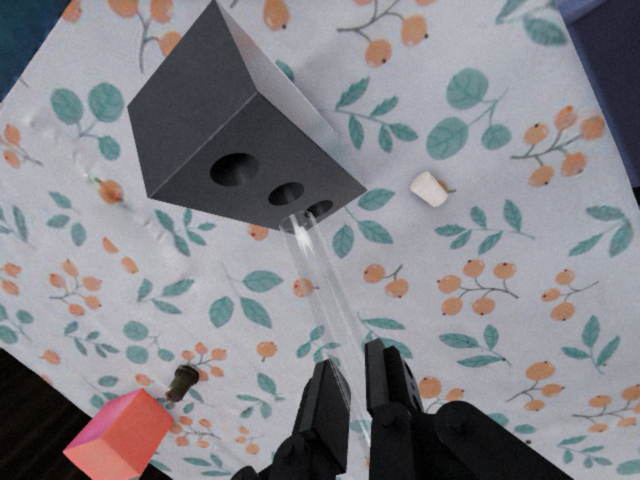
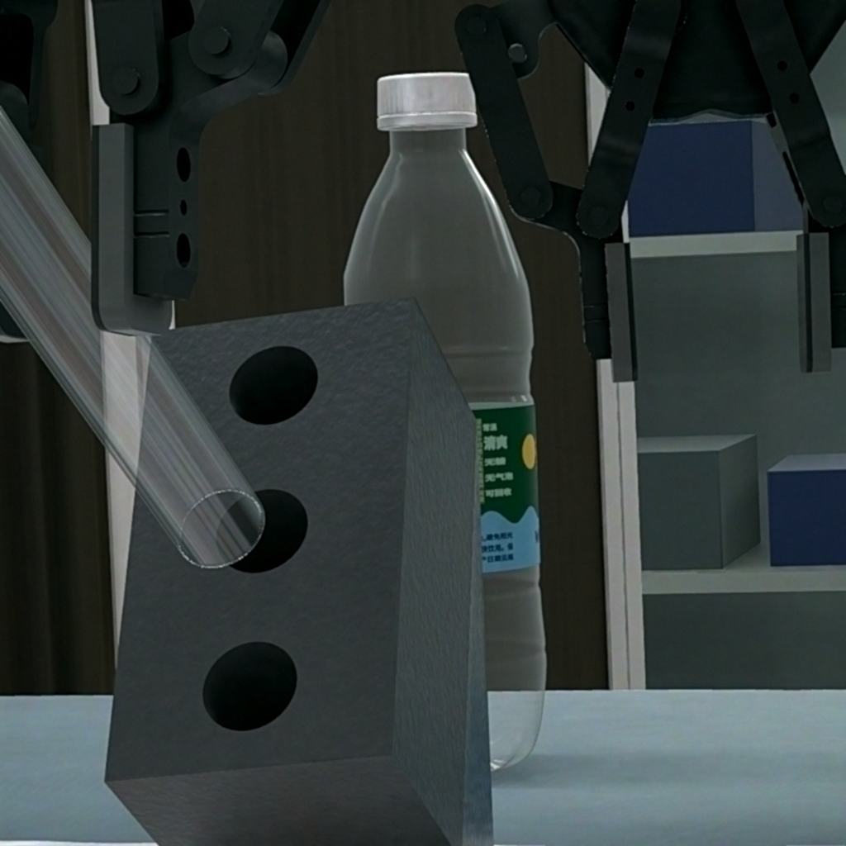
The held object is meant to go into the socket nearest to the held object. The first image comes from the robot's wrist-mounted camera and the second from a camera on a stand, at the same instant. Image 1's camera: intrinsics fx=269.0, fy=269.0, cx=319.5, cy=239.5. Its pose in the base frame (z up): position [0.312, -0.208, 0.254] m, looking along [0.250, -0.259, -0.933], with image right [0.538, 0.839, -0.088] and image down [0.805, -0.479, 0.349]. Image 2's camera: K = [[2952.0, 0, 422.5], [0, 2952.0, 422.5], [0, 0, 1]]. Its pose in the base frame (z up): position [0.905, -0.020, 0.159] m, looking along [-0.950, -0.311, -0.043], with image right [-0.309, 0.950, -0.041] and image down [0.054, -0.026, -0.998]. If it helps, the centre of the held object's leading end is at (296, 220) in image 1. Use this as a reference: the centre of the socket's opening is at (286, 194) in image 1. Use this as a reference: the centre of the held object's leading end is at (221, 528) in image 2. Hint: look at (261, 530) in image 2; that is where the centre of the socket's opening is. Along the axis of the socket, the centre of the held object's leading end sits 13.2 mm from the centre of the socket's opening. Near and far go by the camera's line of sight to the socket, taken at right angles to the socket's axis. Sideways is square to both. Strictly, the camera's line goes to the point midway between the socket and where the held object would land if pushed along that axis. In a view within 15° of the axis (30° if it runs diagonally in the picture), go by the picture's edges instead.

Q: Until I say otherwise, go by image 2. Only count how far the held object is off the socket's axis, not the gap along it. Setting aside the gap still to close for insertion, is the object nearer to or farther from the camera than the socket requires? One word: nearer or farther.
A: nearer

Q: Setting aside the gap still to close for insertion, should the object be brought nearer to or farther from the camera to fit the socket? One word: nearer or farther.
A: farther

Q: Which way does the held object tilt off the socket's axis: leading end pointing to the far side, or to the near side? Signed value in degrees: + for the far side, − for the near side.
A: -1

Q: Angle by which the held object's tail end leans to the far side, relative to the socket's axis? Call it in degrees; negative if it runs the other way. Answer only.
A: +1

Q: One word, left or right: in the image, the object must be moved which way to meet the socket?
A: right

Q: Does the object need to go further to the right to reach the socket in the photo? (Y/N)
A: Y

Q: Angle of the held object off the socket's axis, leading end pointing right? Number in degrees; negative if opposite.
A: 0
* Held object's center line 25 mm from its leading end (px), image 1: (312, 261)
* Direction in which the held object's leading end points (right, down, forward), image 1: [-0.37, -0.87, 0.33]
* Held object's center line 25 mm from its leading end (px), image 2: (178, 465)
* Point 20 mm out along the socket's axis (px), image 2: (231, 483)
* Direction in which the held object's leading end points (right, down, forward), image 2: [0.29, 0.54, 0.79]
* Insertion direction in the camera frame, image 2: [0.28, 0.53, 0.80]
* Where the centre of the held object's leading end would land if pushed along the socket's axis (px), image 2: (241, 559)
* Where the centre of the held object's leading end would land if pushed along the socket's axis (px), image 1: (287, 201)
